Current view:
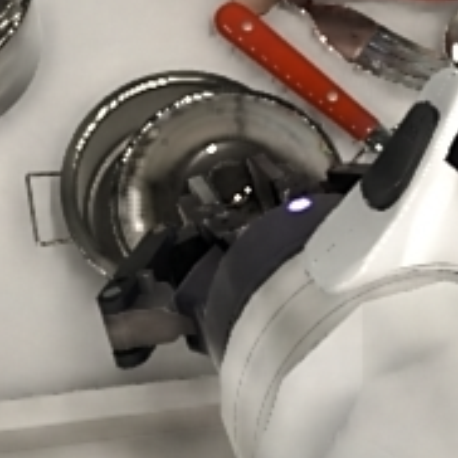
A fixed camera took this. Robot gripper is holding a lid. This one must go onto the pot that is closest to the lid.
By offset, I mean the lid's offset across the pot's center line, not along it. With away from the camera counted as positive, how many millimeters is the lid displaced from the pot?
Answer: -10.6 mm
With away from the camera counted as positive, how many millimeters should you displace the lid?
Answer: 10.6 mm
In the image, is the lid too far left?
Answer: No
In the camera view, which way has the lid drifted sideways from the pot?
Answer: To the right
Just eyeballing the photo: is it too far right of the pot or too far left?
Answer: It's too far right.
